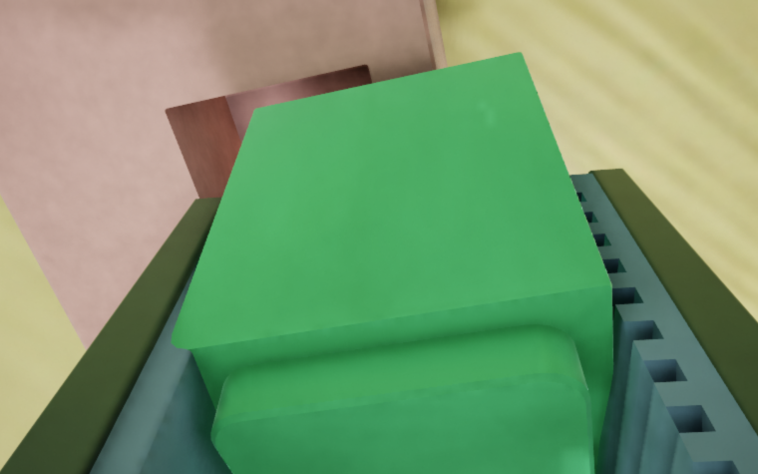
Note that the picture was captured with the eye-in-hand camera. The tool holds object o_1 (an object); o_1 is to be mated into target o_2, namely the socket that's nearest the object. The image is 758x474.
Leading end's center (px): (411, 191)
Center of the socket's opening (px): (294, 185)
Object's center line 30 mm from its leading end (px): (417, 370)
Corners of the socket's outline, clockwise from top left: (164, 109), (367, 63), (414, 255), (233, 284)
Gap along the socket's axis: 17.2 mm
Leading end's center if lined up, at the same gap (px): (269, 234)
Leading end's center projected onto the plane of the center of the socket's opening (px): (415, 146)
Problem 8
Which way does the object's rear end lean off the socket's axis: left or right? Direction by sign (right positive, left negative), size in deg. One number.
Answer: 7
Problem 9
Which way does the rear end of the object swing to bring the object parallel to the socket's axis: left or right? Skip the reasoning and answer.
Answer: Left
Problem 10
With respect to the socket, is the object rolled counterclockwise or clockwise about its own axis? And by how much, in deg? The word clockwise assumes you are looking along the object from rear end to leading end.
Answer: Clockwise, 1°
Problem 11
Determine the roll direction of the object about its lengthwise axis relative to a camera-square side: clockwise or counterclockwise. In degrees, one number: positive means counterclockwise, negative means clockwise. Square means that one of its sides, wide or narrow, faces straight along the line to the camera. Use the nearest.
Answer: 10
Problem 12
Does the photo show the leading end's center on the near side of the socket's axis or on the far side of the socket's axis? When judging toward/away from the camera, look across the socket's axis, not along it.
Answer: Near side
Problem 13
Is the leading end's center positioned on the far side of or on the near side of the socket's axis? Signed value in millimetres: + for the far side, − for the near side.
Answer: -12.9
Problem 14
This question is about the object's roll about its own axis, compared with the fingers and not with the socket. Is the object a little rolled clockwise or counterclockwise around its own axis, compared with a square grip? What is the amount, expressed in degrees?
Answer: Counterclockwise, 8°
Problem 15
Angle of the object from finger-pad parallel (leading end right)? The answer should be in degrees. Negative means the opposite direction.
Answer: 0
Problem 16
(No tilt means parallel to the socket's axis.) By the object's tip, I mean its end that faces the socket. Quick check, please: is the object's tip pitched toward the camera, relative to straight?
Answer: Yes
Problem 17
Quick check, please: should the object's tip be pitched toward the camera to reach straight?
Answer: No
